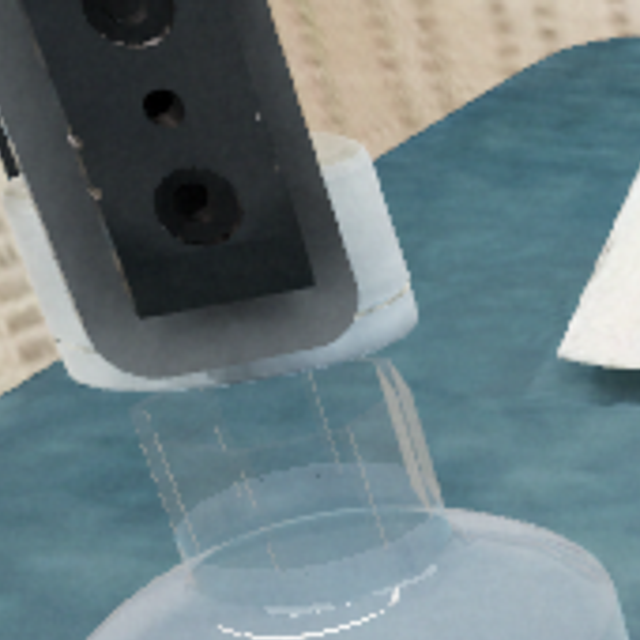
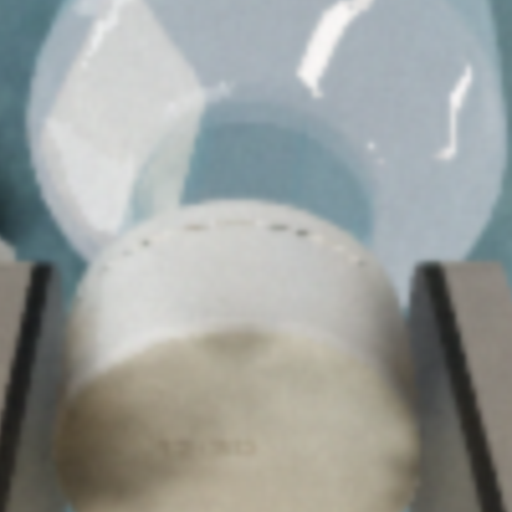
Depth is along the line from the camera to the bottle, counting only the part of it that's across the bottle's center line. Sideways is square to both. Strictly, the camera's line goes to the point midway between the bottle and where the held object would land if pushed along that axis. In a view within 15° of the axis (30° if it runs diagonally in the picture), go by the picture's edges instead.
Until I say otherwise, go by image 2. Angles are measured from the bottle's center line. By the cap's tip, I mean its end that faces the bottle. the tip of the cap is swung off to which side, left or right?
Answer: left
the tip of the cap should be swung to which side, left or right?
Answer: right
